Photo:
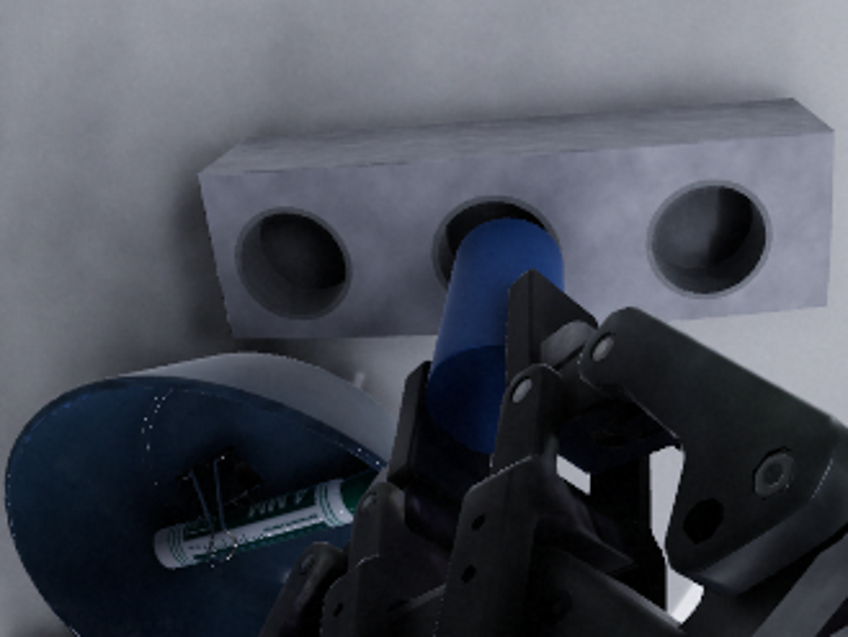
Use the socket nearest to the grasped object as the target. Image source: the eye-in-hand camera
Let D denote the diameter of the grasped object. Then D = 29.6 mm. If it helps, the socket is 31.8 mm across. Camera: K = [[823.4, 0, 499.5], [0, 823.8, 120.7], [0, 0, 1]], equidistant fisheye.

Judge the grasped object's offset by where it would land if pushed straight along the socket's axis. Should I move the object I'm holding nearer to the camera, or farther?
I should move it nearer.

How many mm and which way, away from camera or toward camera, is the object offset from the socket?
1.7 mm away from the camera.

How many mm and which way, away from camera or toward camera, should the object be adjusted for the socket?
1.7 mm toward the camera.

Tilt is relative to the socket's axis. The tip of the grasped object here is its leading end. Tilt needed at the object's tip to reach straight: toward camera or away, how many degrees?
Away, 5°

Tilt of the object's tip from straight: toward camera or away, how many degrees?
Toward, 5°

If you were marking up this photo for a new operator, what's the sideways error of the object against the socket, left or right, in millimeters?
Right, 4.0 mm

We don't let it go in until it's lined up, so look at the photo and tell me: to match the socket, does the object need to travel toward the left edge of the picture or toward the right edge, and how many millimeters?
Toward the left edge, 4.0 mm

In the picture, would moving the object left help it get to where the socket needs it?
Yes
